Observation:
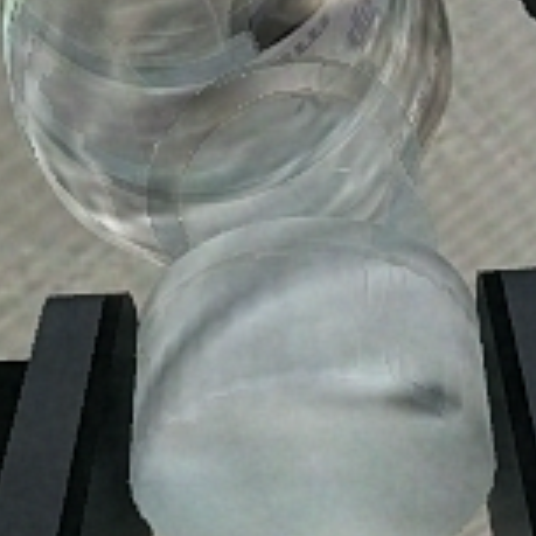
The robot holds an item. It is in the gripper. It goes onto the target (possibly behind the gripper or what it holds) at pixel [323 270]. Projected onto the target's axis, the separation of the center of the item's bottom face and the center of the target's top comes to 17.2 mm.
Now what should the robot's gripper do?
Swing the item's rear end 14° to the right and 6° nearer to the camera, pivoting on its leading end. Shift the item 3.7 mm to the right and 7.6 mm further from the camera. Then slide it straight on.
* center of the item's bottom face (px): (309, 338)
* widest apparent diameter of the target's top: 243 px
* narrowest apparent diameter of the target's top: 185 px
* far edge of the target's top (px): (355, 353)
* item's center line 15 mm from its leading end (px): (315, 479)
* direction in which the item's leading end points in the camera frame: [-0.05, -0.72, 0.70]
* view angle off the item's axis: 50°
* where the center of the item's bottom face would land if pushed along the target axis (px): (267, 229)
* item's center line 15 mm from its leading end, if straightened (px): (355, 456)
